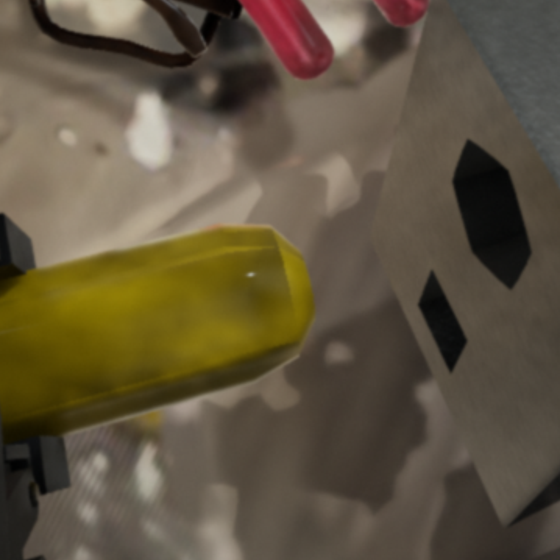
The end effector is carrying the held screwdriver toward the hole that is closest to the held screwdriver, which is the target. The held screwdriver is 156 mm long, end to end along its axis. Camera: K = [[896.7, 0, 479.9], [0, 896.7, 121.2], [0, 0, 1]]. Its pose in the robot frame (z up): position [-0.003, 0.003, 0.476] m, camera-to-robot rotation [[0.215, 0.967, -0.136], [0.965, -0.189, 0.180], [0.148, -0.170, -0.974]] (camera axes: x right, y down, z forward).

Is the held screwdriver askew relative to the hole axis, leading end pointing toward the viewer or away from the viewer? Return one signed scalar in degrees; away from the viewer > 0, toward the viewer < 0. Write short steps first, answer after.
If it were straight, the held screwdriver would be seen about 78° from end-on
It's seen about 85° from end-on
Its tail end leans 85 - 78 = 7° away from the viewer, so its leading end points toward the viewer
Answer: -7
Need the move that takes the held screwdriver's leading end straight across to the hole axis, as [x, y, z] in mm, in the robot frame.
[-2.1, 2.1, 8.6]
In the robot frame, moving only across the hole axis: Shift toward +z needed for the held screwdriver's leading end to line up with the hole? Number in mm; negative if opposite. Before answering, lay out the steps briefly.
Move toward the bottom of the picture ≈ -2.0 mm, along [1.00, 0.10, -0.01]
Move away from the viewer ≈ -8.9 mm, along [0.01, -0.25, -0.97]
z: -2.0 × -0.01 + -8.9 × -0.97 = 8.7 mm
Answer: 8.7
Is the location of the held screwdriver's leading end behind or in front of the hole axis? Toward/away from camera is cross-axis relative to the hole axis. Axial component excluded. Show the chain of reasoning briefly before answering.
Leading end at (307, 285), hole at (489, 214)
Gap along the axis ≈ 32.6 mm
Pushed straight in, it lands at (473, 230)
Its miss has a component of 19.7 px away from the viewer
Scale that way ≈ 2.22 px/mm
Offset = 19.7 / 2.22 = 8.9 mm
Answer: Behind
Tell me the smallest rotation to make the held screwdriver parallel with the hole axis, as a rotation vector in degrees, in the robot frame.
[-7, 0, 4]
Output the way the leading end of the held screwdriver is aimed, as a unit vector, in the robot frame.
[-0.02, 0.99, -0.13]
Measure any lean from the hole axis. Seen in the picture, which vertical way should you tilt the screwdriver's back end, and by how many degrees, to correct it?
Down, 4°
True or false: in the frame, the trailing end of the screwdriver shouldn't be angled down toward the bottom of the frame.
False
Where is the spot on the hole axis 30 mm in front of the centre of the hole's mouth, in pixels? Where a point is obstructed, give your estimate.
(331, 265)
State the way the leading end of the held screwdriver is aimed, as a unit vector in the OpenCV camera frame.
[0.93, -0.19, 0.31]
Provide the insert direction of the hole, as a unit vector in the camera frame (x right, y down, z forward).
[0.87, -0.23, 0.43]
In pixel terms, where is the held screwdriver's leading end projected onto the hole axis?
(315, 270)
